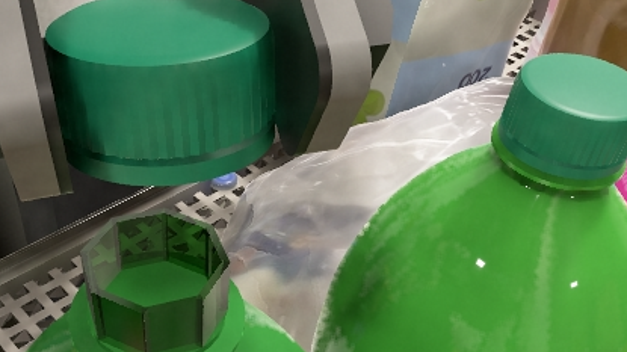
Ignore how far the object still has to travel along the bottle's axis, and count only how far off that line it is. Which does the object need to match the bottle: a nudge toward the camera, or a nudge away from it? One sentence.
It needs a nudge away from the camera.

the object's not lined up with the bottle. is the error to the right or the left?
to the right

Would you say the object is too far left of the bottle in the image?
No

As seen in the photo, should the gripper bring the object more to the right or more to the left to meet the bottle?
It should bring it more to the left.

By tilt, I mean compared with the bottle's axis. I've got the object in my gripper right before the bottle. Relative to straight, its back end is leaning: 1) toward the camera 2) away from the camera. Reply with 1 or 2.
2

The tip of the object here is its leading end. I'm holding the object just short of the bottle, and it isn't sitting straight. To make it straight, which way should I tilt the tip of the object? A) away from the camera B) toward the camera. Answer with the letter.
A

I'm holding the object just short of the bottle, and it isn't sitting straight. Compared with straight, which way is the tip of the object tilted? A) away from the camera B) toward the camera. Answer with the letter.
B

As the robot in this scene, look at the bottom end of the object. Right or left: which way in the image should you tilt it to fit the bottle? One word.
left

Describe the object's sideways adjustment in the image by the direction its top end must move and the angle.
Right, 3°

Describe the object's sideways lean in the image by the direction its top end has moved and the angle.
Left, 3°
